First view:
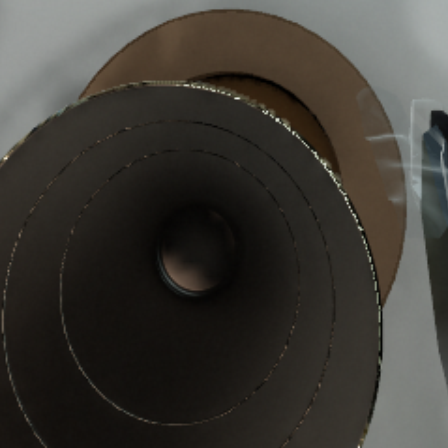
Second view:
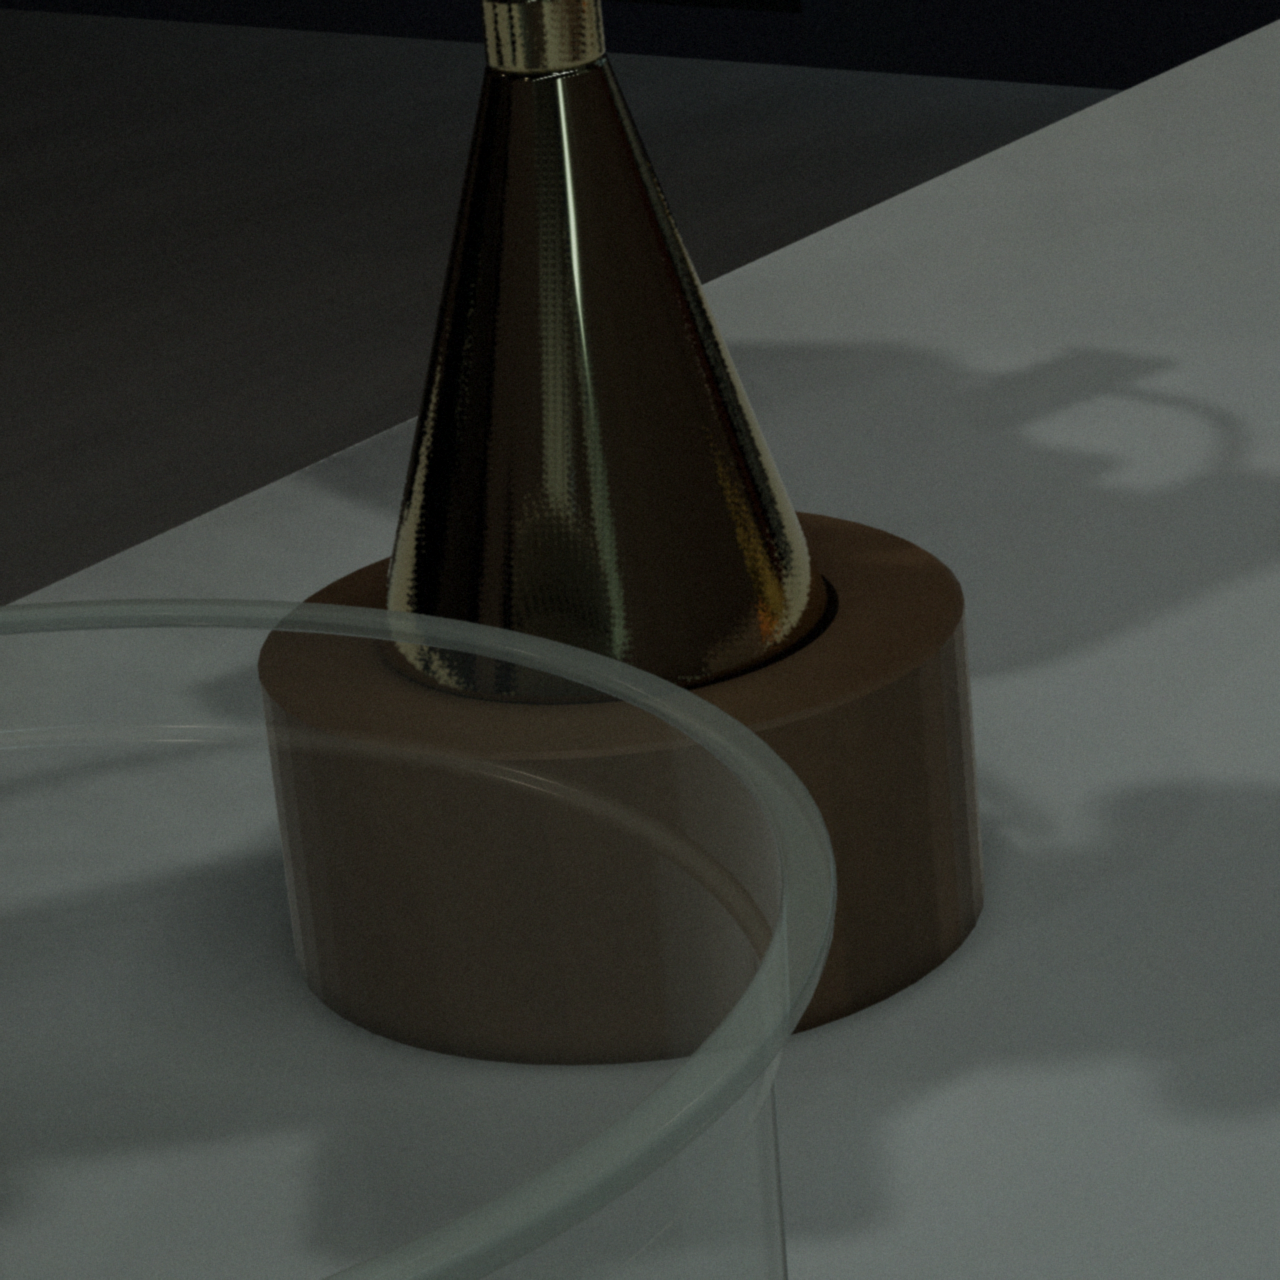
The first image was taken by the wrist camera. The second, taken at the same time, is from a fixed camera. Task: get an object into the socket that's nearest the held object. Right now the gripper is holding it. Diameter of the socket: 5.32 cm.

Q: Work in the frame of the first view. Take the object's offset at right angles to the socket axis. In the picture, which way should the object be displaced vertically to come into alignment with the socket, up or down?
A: Up
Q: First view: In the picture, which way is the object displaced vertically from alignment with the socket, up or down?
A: Down
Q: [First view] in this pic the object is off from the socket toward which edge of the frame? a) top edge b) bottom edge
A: b
